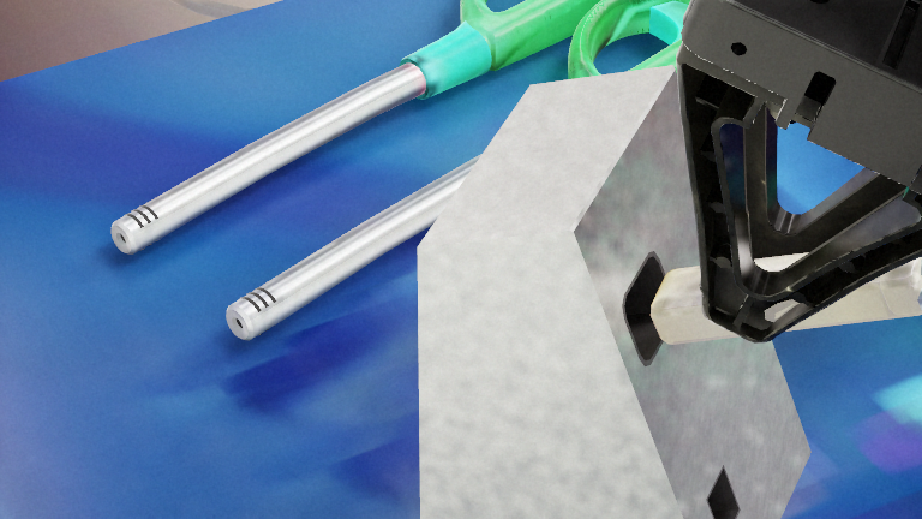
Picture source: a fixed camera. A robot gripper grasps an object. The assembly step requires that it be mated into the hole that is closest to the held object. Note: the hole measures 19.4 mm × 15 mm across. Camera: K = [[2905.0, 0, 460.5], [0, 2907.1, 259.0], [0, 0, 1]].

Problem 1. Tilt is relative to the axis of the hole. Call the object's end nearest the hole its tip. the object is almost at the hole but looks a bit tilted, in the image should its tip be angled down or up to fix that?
its tip should be angled up.

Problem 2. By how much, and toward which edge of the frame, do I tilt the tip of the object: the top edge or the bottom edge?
2° toward the top edge

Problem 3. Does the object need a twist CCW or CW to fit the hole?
It needs a 4° twist CW.
